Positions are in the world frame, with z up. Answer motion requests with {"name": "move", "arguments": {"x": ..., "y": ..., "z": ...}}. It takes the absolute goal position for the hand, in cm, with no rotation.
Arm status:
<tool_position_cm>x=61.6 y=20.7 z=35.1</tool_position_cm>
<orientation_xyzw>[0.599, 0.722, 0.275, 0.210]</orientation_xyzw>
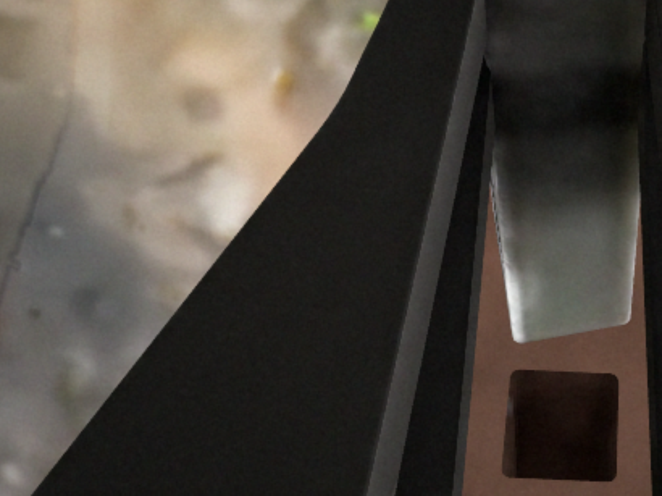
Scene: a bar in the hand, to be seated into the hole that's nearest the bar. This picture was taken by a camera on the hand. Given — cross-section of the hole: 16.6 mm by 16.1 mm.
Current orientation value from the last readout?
[0.599, 0.722, 0.275, 0.210]
